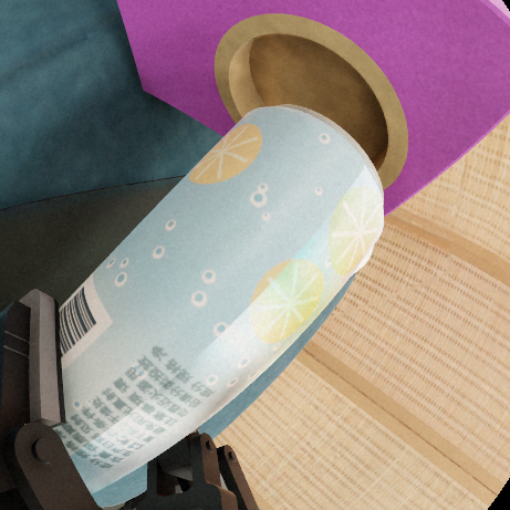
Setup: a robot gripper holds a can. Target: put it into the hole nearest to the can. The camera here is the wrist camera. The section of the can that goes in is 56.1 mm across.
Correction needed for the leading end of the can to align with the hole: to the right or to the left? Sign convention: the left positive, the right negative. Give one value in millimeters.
14.3
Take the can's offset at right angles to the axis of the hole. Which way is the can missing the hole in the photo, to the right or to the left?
It's missing it to the right.
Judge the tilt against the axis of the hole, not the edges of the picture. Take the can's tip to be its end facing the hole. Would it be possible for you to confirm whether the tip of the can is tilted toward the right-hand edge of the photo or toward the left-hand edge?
It is tilted toward the right-hand edge.
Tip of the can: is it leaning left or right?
Right.
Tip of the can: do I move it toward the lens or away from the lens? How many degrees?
Away from the lens, 8°
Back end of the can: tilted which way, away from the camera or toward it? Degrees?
Away from the camera, 8°
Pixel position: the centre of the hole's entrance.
(302, 116)
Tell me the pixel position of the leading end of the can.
(320, 166)
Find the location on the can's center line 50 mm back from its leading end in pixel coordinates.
(215, 281)
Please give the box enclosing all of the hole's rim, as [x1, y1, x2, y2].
[228, 33, 388, 184]
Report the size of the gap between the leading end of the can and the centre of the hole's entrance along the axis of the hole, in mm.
11.6 mm
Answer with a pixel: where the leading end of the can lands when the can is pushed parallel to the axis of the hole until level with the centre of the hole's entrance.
(334, 144)
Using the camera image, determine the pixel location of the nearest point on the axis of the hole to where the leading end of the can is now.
(286, 136)
